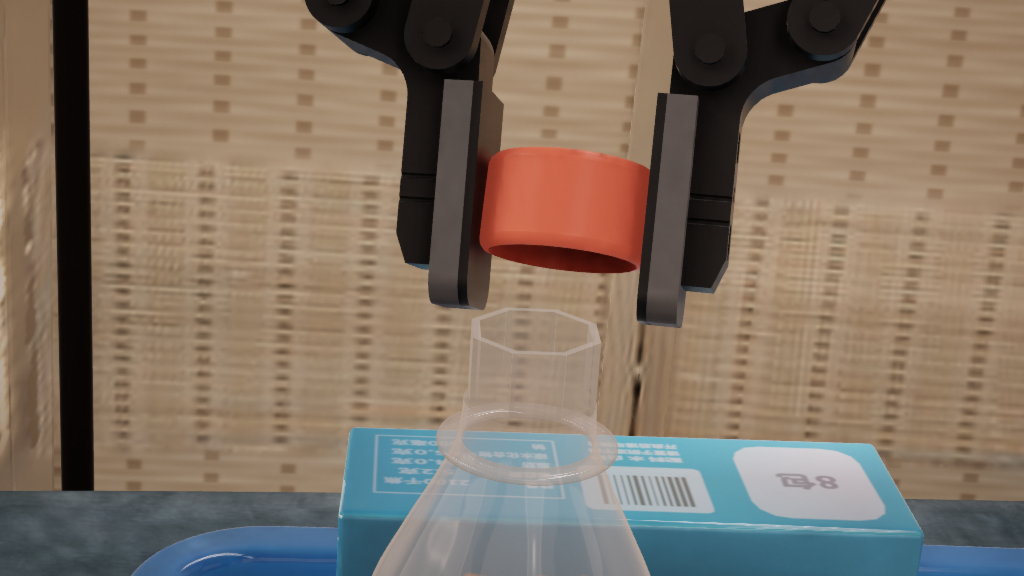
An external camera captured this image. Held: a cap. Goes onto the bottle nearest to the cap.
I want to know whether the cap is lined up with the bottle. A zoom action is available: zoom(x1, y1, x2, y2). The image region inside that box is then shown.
zoom(330, 90, 690, 450)
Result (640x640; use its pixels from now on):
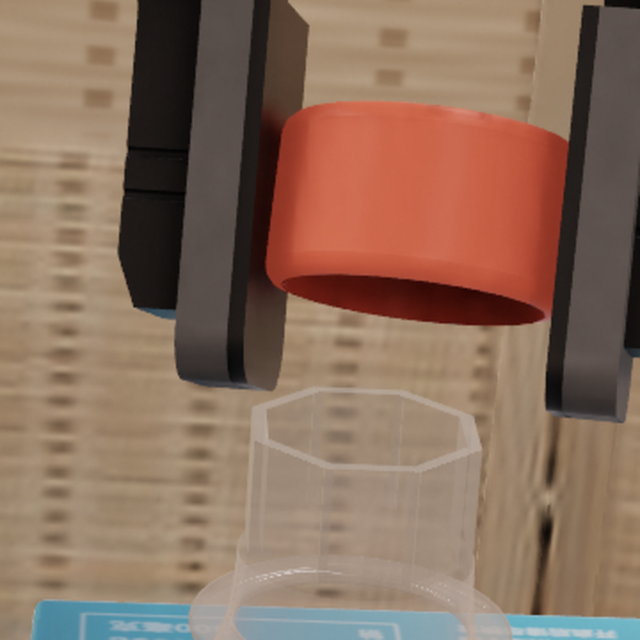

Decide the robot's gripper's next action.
Tilt the cap's rear end 3 deg to the left and 27 deg nearer to the camera, pivoting on its leading end. Shift the cap 3.6 mm to the left and 3.4 mm further from the camera. Then slide it straight on.

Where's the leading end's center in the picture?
(413, 301)

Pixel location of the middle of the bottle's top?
(366, 427)

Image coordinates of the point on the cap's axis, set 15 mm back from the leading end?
(431, 149)

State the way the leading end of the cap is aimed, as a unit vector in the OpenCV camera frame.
[-0.13, 0.98, -0.13]

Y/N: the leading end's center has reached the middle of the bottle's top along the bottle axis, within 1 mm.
no

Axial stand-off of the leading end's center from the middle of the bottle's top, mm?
14.7 mm

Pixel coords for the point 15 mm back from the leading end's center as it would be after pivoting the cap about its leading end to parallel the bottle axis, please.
(425, 151)

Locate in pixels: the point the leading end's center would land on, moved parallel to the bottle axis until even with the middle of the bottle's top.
(401, 442)

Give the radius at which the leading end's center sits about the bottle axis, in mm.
5.0 mm

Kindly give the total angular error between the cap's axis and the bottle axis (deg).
27 deg
